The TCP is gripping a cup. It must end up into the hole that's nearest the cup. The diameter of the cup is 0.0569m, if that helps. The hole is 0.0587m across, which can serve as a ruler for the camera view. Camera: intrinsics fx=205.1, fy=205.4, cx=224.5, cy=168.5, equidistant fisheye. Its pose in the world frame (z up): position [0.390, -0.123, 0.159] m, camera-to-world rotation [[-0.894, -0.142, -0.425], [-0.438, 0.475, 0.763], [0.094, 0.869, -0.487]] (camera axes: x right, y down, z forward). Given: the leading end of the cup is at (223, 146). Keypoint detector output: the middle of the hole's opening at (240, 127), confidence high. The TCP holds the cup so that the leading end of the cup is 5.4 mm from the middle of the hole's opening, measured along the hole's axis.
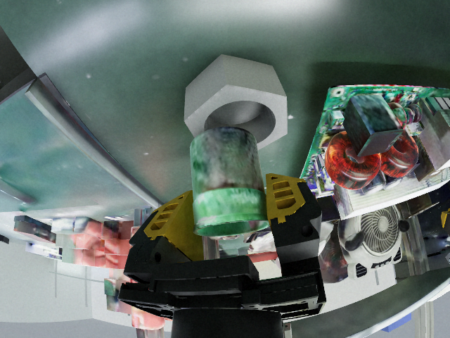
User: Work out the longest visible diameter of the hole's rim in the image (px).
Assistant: 72 px
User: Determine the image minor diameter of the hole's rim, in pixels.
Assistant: 47 px
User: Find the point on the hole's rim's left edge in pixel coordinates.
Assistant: (204, 132)
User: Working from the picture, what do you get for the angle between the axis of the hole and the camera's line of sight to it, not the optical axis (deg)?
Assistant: 50°
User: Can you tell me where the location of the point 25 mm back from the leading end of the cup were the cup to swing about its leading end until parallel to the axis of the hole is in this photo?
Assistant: (226, 172)
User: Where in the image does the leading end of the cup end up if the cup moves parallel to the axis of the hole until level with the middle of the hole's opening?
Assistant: (222, 141)
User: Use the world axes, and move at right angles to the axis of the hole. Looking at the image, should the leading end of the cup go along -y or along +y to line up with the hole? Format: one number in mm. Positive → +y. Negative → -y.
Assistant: -21.4
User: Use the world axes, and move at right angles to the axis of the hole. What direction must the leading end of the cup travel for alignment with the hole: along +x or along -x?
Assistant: -x
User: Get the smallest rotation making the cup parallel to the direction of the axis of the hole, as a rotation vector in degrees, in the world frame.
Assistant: [2, 1, 0]
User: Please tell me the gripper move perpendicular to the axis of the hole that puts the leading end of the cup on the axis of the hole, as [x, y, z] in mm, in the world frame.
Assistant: [-5.6, -21.4, 0.0]
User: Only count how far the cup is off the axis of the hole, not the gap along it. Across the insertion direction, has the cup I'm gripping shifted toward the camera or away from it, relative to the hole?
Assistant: It has shifted away from the camera.
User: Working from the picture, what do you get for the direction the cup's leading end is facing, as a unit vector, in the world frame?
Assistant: [0.02, -0.03, -1.00]
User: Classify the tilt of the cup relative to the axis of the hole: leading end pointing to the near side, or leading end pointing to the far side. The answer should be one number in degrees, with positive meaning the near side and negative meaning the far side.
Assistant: 2
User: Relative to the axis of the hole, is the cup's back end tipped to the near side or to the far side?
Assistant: Far side
